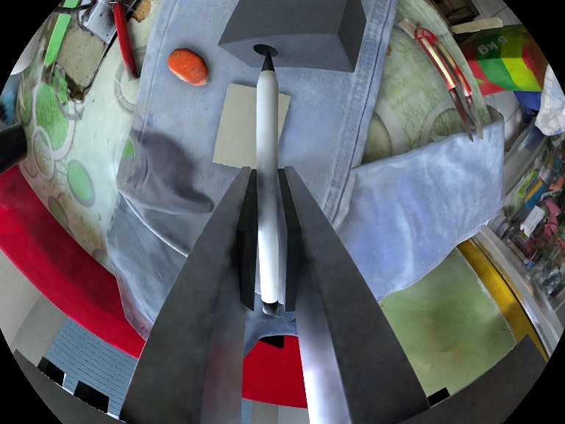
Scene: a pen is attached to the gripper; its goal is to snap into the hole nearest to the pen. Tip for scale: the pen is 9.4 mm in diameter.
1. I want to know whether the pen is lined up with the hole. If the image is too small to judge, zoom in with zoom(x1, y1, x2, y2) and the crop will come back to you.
zoom(220, 10, 320, 110)
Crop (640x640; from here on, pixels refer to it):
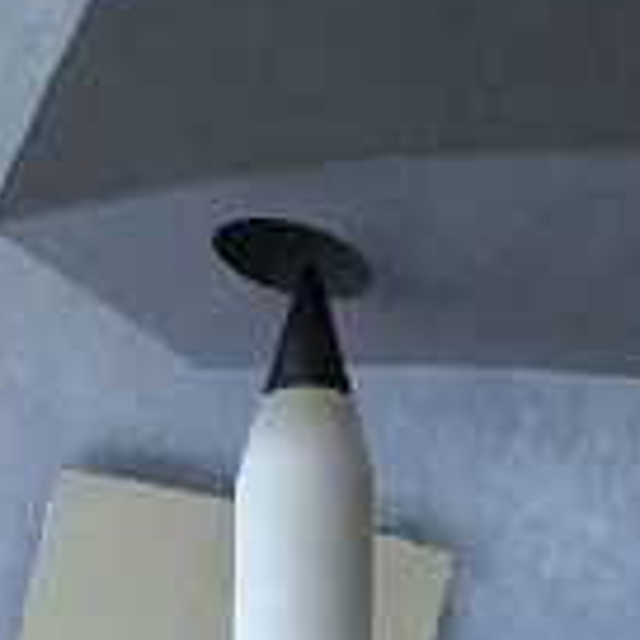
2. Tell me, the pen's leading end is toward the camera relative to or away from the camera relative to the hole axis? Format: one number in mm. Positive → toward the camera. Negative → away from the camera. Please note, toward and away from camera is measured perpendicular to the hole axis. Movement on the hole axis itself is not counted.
4
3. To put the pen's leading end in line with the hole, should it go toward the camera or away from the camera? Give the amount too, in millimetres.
Away, 4 mm
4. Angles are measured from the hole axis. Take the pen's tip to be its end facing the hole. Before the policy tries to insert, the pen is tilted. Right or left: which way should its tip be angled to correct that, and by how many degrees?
Right, 16 degrees
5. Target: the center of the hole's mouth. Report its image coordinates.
(293, 260)
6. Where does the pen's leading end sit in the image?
(310, 259)
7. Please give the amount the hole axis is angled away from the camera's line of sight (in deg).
63 degrees
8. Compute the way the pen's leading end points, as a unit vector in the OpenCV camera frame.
[0.00, -0.96, -0.28]
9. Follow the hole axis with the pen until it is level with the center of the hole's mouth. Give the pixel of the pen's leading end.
(317, 242)
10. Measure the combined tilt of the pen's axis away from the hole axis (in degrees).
16 degrees
